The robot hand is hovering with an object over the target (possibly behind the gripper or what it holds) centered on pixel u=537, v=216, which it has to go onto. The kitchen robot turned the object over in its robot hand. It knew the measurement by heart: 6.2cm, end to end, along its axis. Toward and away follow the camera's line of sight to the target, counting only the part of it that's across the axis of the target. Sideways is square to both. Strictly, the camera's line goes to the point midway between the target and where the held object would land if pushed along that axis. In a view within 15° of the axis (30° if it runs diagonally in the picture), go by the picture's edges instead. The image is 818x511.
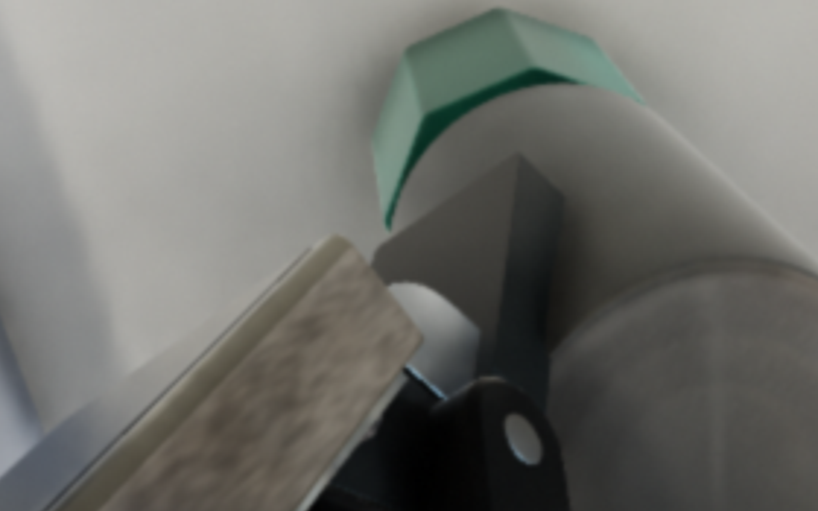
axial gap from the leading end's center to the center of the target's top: 3 mm

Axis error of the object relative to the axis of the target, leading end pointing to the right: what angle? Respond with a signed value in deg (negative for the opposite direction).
-5

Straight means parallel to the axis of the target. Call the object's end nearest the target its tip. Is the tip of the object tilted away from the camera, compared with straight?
No
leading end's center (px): (549, 239)

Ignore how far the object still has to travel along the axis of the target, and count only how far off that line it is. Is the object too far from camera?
Yes
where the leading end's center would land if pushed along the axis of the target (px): (546, 232)
